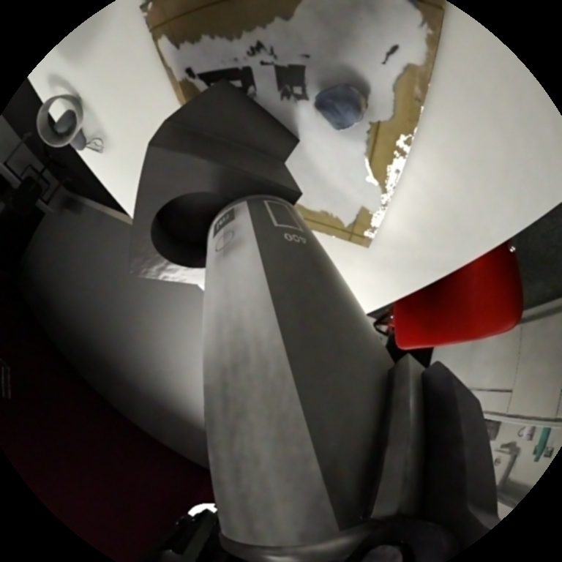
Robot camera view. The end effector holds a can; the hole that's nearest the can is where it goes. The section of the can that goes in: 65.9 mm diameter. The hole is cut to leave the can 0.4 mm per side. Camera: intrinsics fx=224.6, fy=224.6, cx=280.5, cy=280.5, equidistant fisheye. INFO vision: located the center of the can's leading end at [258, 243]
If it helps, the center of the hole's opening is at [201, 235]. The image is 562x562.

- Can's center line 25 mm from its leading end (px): [264, 266]
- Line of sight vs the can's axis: 31 degrees
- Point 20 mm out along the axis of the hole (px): [201, 259]
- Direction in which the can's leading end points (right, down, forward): [-0.21, -0.64, 0.74]
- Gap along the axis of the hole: 9.3 mm
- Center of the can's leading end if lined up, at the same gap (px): [201, 246]
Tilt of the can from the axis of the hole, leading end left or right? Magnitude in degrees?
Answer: Right, 2 degrees
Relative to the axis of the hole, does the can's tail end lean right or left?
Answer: Left
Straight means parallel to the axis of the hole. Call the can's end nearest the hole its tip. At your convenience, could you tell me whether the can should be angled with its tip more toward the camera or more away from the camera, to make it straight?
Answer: Toward
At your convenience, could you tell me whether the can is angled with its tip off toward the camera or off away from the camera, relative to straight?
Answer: Away
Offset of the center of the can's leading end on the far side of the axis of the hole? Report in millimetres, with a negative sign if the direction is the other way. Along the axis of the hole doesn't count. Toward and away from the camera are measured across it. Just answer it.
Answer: 5.7
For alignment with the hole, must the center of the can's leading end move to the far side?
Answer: No
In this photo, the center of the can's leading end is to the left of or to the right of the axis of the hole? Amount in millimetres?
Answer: Right, 35.9 mm
